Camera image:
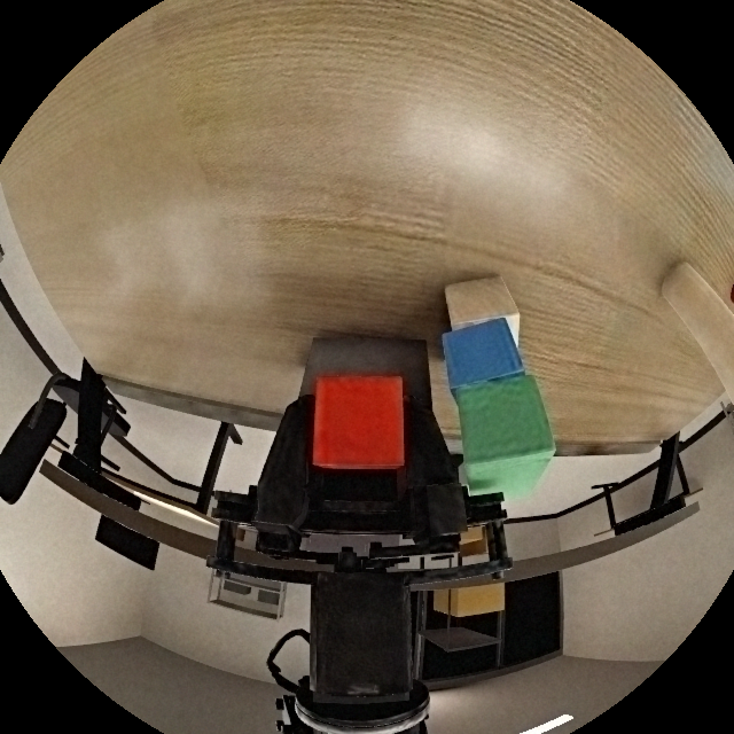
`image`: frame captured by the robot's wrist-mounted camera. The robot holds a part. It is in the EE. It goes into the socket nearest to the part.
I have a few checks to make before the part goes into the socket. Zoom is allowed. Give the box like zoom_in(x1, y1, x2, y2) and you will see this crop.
zoom_in(240, 310, 450, 520)
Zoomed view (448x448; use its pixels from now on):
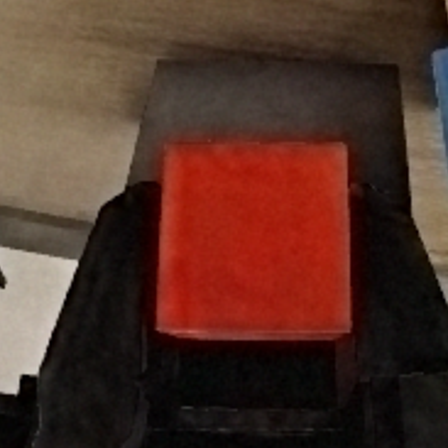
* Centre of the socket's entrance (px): x=221, y=283
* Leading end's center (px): x=256, y=264
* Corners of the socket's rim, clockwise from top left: x=153, y=209, x=308, y=215, x=302, y=366, x=126, y=353
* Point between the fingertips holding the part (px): x=256, y=213
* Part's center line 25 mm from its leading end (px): x=249, y=239
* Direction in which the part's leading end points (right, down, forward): [0.02, 0.38, 0.93]
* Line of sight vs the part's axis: 9°
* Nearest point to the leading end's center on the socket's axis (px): x=217, y=267
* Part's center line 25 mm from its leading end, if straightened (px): x=248, y=193
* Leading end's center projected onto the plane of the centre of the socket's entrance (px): x=258, y=280
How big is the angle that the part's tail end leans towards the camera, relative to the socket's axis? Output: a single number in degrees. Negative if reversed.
+18
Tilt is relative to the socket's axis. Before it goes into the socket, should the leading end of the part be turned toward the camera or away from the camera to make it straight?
toward
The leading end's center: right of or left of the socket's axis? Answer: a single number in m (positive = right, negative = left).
+0.0076
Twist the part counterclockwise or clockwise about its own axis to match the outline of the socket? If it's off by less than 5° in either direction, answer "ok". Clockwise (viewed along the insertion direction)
ok
